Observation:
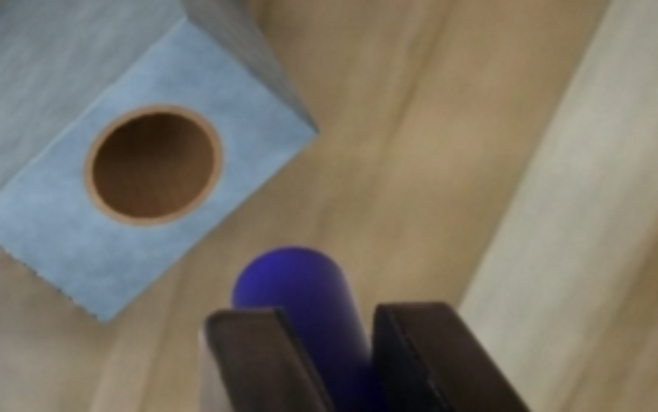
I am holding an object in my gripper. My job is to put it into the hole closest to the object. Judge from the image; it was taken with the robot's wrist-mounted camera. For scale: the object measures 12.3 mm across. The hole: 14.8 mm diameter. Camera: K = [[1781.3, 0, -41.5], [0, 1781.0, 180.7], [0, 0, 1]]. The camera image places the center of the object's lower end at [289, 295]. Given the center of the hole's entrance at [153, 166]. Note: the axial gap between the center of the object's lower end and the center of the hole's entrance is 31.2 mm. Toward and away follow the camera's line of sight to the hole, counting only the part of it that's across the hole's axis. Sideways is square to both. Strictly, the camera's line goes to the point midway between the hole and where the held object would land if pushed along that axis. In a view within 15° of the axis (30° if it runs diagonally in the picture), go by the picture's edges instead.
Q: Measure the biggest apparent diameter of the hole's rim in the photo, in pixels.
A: 125
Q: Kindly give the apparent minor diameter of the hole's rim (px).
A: 102
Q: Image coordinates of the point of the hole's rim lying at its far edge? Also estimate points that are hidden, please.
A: [175, 212]
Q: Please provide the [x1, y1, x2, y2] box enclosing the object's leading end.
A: [230, 243, 349, 346]
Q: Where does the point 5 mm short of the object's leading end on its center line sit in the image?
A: [297, 320]
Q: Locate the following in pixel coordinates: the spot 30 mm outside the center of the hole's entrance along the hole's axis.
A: [216, 315]
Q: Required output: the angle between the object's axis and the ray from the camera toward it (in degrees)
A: 31.2
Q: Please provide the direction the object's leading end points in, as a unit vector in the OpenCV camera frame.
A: [0.02, -0.44, 0.90]
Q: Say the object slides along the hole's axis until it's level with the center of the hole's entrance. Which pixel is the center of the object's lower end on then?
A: [215, 143]
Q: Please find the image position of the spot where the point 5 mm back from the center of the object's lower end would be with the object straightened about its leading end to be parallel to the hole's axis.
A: [303, 324]
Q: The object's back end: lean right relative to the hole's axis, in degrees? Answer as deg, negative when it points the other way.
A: -5.2
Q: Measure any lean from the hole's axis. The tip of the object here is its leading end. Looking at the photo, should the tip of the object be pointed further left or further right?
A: It should be pointed further left.
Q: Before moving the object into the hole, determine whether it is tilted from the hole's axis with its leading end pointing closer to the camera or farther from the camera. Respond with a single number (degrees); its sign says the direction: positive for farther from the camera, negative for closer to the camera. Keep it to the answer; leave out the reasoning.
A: 9.0
